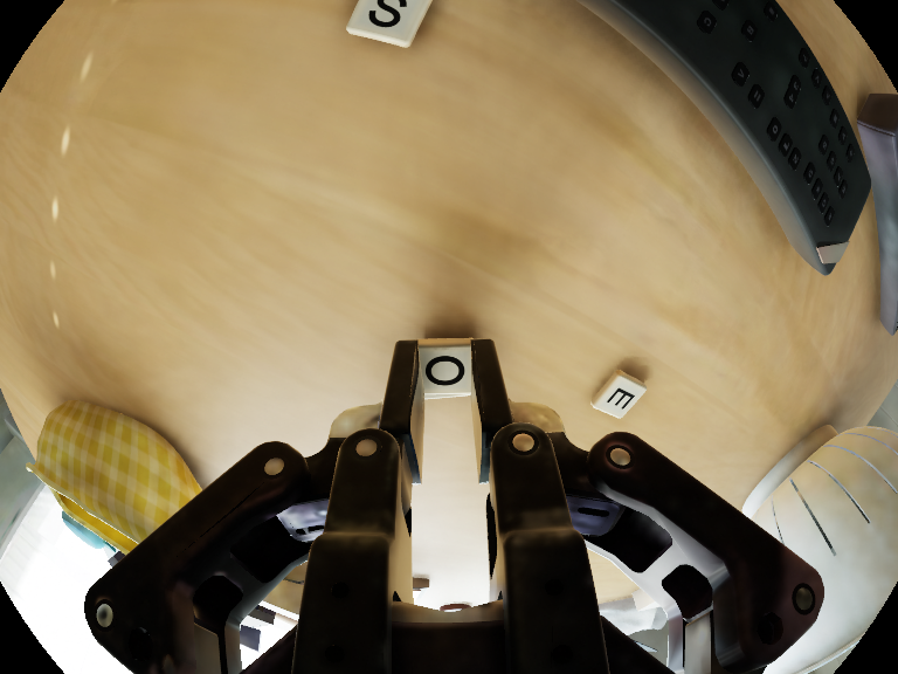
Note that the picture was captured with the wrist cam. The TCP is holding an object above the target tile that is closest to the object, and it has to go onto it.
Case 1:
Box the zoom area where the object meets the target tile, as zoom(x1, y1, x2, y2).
zoom(330, 260, 490, 420)
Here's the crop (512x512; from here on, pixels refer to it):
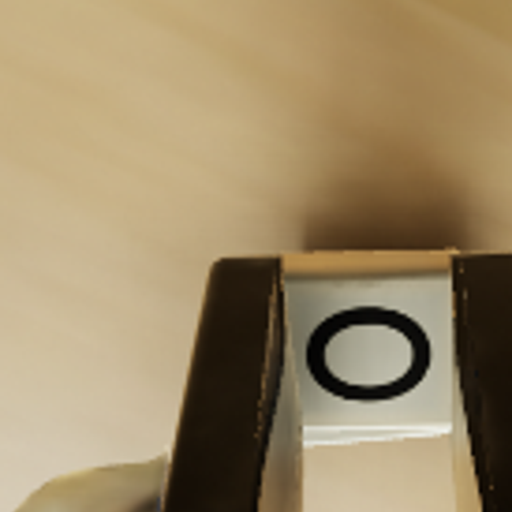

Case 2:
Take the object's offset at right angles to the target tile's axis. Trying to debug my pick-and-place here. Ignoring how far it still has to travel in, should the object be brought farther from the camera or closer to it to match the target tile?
Farther

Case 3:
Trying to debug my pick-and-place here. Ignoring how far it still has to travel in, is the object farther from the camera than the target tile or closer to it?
Closer

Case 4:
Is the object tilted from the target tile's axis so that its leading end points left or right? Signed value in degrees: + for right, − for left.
0

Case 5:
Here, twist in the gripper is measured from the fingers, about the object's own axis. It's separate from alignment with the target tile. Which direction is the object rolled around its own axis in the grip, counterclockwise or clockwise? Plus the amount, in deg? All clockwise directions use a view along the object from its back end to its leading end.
clockwise, 1 deg

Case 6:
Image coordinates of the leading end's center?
(368, 332)

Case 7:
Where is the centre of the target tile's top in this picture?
(369, 375)

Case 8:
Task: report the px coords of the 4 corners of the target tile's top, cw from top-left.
(266, 308), (454, 291), (464, 436), (292, 451)

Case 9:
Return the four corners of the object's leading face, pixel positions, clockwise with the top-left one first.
(266, 248), (468, 245), (462, 407), (277, 410)

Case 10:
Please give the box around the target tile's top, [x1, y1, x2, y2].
[266, 291, 464, 451]

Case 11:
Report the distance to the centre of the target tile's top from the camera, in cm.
11.7 cm

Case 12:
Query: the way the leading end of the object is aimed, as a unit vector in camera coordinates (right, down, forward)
[-0.02, -0.49, 0.87]

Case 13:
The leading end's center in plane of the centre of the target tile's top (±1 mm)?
no

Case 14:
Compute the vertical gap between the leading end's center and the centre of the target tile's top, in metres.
0.0043 m

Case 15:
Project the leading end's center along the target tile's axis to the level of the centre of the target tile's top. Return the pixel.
(368, 307)
